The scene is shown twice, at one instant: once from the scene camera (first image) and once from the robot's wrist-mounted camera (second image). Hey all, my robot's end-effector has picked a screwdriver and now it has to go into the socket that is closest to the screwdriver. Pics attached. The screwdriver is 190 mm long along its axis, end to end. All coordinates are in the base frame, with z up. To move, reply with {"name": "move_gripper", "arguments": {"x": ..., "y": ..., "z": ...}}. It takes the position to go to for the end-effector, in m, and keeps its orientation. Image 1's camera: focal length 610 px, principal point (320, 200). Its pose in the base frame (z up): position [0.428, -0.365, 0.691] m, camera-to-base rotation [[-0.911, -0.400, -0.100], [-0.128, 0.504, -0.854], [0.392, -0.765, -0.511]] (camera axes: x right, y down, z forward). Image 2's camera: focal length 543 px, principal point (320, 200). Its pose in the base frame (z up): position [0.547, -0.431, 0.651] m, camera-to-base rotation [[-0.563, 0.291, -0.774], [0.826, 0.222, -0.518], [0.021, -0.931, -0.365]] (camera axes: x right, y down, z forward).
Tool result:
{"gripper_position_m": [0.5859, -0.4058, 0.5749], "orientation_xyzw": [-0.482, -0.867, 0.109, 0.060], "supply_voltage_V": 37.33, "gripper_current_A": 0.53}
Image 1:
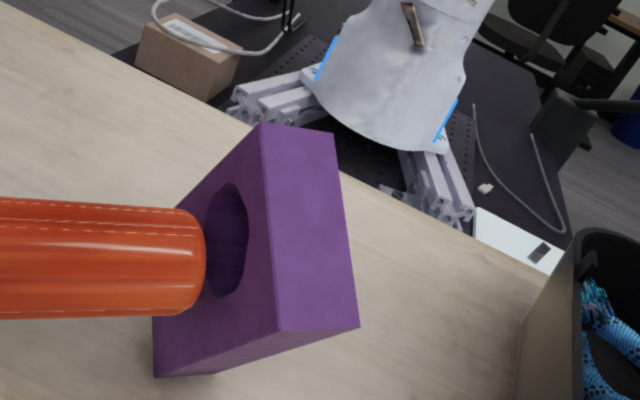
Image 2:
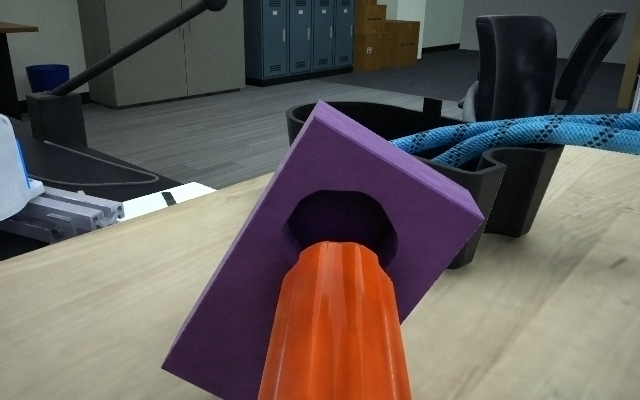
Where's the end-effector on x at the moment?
0.5859
